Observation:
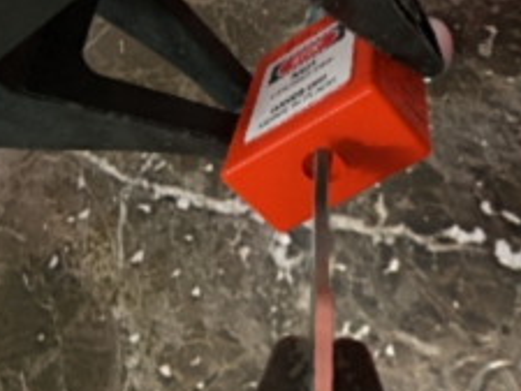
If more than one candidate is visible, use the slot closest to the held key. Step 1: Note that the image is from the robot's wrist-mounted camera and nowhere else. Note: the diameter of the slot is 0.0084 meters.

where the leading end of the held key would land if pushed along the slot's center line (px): (321, 144)
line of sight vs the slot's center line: 41°
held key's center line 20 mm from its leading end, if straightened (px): (309, 231)
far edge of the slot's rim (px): (320, 183)
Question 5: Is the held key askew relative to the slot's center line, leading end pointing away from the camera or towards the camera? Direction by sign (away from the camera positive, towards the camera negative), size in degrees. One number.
-3
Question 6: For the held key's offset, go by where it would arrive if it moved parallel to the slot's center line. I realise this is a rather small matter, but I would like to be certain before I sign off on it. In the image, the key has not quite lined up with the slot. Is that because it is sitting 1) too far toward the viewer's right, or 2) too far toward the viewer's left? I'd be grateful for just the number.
2
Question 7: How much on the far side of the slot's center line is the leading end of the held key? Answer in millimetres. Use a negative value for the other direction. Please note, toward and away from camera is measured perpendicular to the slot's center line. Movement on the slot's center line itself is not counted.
-6
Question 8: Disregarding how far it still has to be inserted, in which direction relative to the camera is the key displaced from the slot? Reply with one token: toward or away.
toward
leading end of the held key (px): (320, 152)
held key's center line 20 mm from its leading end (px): (319, 236)
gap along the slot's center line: 2 mm
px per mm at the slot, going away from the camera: 4.0
